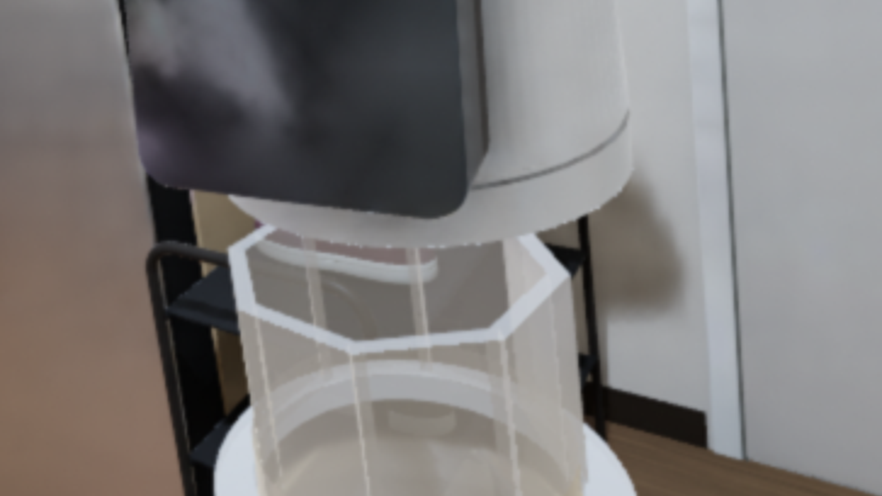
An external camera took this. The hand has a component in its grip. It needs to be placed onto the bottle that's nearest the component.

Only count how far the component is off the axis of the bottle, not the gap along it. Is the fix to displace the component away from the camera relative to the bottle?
No

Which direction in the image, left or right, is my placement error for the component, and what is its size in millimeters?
Right, 3.0 mm

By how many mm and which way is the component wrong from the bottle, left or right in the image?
3.0 mm right

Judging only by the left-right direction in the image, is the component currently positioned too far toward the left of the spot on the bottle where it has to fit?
No
